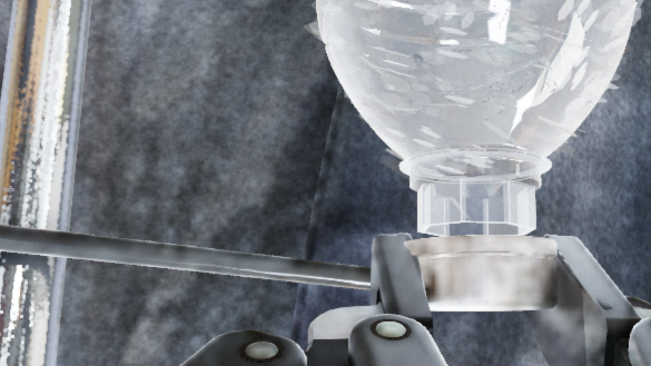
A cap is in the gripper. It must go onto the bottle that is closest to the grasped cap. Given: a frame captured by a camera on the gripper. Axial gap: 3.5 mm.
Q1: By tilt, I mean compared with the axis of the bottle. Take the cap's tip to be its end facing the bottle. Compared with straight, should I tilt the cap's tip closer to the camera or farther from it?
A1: Farther from the camera.
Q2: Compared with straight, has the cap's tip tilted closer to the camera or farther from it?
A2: Closer to the camera.
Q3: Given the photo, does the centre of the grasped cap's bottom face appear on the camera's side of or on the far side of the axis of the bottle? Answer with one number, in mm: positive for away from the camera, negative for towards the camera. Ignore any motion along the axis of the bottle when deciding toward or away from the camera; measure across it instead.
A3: -7
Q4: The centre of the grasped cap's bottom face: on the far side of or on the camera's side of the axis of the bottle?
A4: camera's side
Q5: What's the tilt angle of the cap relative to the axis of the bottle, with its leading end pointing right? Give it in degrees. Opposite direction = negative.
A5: -1
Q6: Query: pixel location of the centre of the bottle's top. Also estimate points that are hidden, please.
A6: (475, 230)
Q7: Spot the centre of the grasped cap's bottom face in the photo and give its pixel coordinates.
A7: (477, 243)
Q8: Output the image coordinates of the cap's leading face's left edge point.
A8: (400, 244)
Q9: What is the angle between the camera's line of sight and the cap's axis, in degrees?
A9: 84°
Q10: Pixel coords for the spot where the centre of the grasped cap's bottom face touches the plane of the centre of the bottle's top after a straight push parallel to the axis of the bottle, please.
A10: (476, 224)
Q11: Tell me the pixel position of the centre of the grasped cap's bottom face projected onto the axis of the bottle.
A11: (475, 248)
